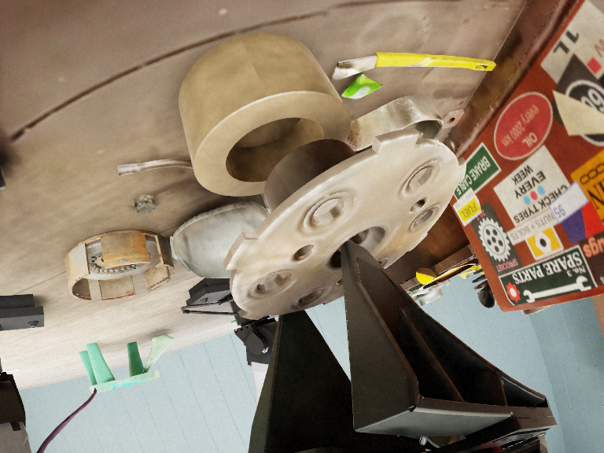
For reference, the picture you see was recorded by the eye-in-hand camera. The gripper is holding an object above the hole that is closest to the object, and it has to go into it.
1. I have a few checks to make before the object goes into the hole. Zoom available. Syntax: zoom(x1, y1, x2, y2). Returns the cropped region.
zoom(160, 30, 420, 290)
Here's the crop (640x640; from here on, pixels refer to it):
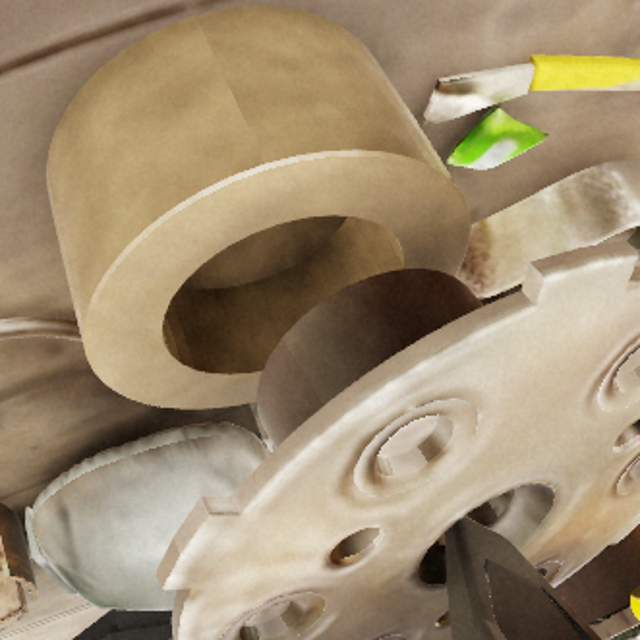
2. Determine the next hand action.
Tilt the object's back end 8° to the left and 12° away from the viewer, pivoting on its leading end. Shift the object 10.6 mm to the left. Then guide it straight in.
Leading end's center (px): [371, 365]
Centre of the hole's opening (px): [286, 303]
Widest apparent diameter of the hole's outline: 256 px
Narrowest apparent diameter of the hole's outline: 134 px
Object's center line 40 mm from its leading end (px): [480, 526]
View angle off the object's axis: 54°
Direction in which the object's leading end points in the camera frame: [-0.44, -0.75, 0.49]
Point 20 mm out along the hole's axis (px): [320, 383]
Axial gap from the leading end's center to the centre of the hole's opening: 20.9 mm
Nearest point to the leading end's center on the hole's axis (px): [321, 387]
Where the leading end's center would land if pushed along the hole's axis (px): [333, 281]
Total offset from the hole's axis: 10.6 mm
